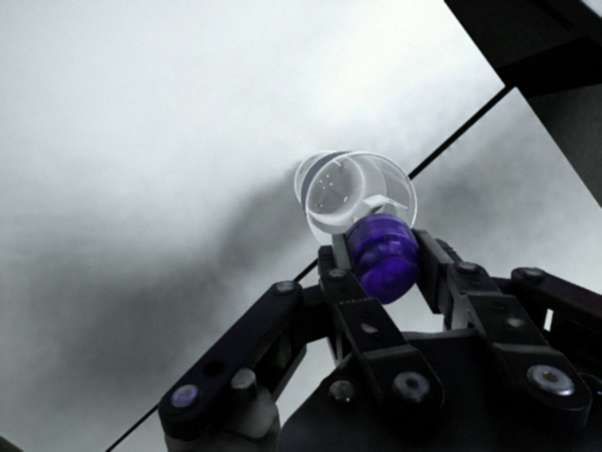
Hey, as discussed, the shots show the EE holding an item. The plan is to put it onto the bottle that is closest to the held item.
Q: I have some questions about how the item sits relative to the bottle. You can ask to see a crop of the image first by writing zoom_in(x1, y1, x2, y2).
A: zoom_in(290, 150, 460, 320)
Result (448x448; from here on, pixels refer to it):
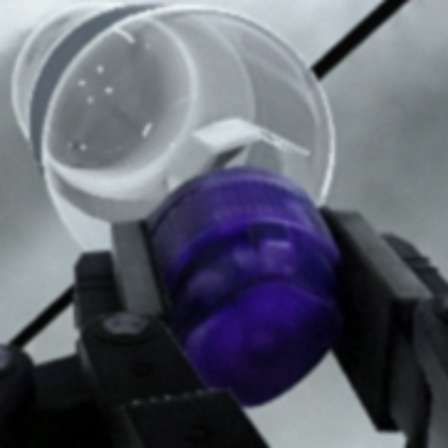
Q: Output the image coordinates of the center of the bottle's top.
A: (256, 199)
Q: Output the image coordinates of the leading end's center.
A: (231, 245)
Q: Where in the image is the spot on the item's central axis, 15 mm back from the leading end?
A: (248, 294)
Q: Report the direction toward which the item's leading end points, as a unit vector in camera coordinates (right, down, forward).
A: [0.01, -0.49, 0.87]
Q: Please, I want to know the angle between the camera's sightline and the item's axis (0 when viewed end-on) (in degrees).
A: 34
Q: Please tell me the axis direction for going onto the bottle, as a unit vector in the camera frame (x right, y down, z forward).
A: [-0.07, -0.22, 0.97]
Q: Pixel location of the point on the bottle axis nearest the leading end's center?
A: (282, 217)
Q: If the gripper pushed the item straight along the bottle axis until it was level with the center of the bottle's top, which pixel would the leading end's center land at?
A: (209, 225)
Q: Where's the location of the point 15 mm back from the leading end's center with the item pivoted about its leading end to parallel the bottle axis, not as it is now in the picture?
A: (257, 270)
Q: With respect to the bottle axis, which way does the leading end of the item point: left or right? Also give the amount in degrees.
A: 4° right
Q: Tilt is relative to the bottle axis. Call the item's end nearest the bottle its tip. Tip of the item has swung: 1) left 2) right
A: 2
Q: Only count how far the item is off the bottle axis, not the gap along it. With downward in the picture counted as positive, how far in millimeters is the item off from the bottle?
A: +4.9 mm
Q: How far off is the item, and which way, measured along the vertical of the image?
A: 4.9 mm toward the bottom
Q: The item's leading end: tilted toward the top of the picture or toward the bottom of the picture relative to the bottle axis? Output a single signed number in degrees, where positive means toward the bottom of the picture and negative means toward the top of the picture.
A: -17
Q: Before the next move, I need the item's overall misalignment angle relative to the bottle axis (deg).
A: 18
